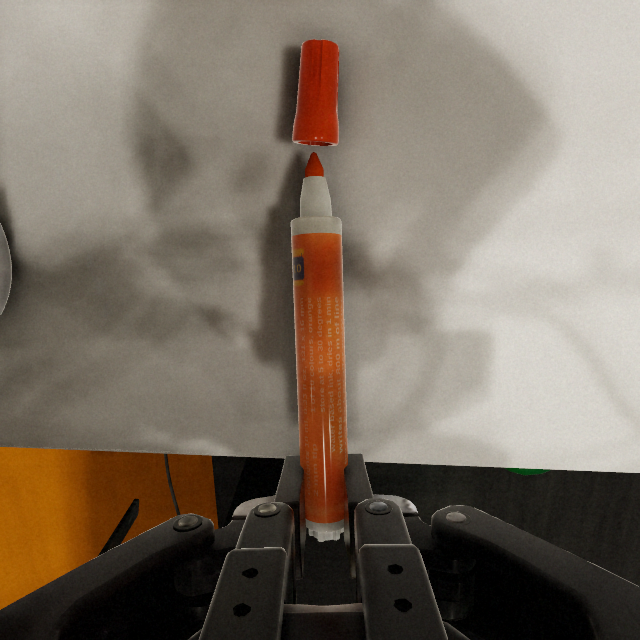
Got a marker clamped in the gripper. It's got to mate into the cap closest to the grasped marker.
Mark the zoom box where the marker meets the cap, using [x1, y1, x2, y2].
[270, 120, 400, 250]
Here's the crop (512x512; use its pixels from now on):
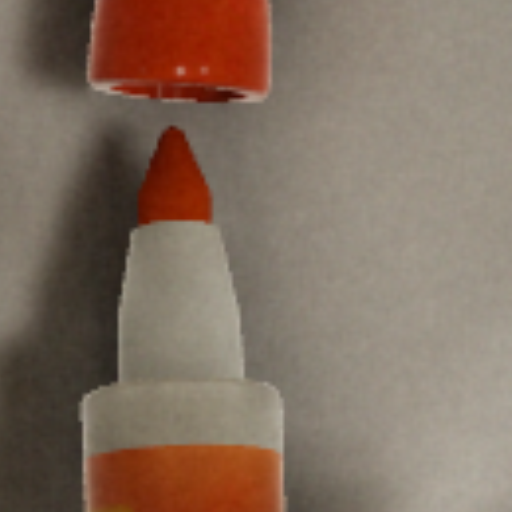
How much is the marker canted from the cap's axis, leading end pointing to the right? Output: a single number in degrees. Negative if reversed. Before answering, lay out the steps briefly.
Leading end at (172, 125)
20 mm back along its center line: (180, 373)
If it were straight, that would be at (158, 377)
The difference has a component of 21.4 px to the right
At about 12.0 px/mm, that's 21.4 / 12.0 = 1.8 mm
Its back end leans asin(1.8 / 20) = 5° that way, so its leading end points to the left
=> -5
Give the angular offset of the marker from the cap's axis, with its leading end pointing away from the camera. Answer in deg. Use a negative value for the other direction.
13
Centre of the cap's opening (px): (178, 92)
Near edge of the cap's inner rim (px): (178, 84)
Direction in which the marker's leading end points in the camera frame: [-0.03, -1.00, -0.05]
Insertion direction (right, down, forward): [0.06, -0.96, -0.28]
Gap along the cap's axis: 2.5 mm
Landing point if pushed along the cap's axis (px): (173, 91)
